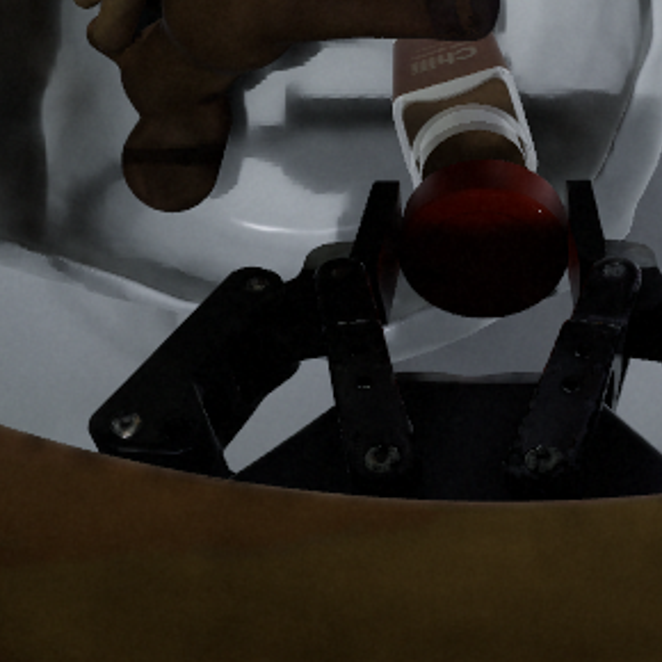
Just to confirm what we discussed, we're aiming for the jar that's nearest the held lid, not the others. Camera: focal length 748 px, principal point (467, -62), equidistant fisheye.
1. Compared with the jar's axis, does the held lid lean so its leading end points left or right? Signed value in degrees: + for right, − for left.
8

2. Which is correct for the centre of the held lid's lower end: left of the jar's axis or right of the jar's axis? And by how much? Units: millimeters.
Left, 0.2 mm

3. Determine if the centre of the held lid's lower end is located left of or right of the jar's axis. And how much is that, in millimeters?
Left, 0.2 mm

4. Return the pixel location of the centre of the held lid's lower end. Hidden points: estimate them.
(484, 226)

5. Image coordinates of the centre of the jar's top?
(474, 177)

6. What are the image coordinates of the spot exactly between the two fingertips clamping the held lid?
(484, 205)

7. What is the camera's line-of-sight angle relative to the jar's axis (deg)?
28°

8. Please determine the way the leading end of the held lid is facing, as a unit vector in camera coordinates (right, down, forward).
[0.05, -0.24, 0.97]

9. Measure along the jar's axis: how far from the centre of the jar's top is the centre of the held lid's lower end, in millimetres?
29.6 mm

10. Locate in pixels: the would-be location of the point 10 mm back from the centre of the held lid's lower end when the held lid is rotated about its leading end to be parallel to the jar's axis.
(488, 245)

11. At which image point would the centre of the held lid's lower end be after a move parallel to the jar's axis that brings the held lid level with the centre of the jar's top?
(474, 177)
